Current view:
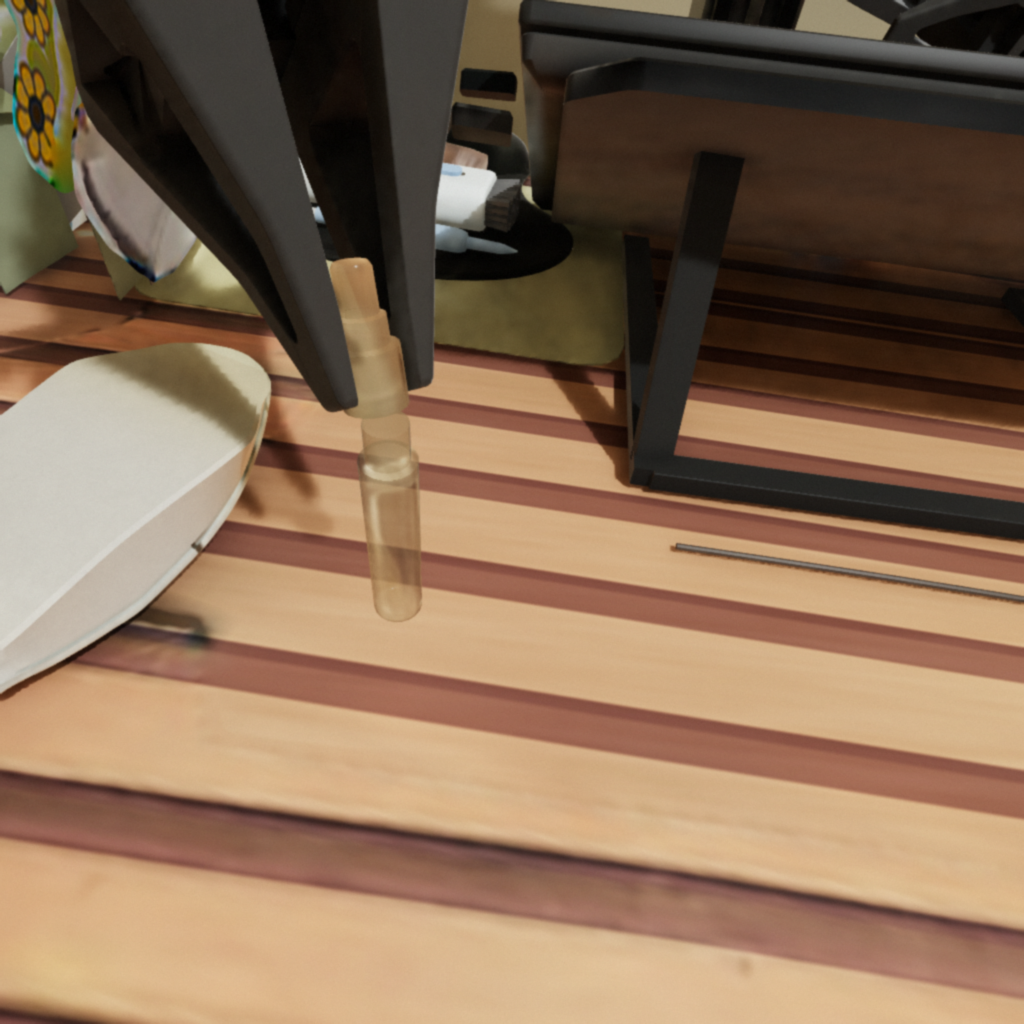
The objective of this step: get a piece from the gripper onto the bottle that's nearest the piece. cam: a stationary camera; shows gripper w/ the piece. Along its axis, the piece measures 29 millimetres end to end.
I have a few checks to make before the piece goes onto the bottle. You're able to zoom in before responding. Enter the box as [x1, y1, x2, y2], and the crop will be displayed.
[240, 230, 490, 480]
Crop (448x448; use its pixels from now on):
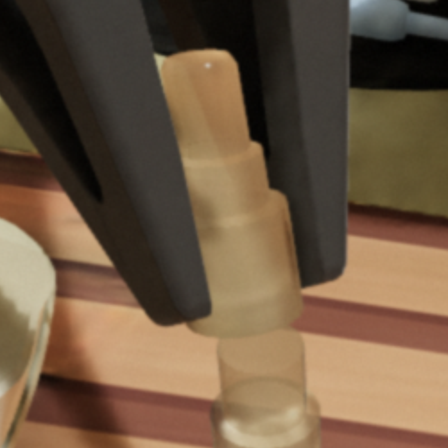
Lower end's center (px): [244, 313]
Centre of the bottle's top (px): [260, 345]
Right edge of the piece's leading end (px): [304, 305]
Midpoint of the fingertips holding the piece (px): [251, 305]
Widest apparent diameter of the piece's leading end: 119 px
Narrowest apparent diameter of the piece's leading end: 46 px
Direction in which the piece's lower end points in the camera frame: [0.05, 0.83, 0.55]
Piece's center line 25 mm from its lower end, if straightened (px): [230, 117]
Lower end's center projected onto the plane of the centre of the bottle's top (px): [247, 342]
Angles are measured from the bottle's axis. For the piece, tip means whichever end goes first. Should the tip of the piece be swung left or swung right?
It should be swung left.
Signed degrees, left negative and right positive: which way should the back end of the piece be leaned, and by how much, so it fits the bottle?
+6°
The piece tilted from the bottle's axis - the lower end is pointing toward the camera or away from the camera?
Toward
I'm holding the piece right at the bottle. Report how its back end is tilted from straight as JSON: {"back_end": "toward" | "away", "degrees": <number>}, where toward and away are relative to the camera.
{"back_end": "away", "degrees": 15}
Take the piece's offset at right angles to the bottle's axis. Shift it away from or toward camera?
Toward
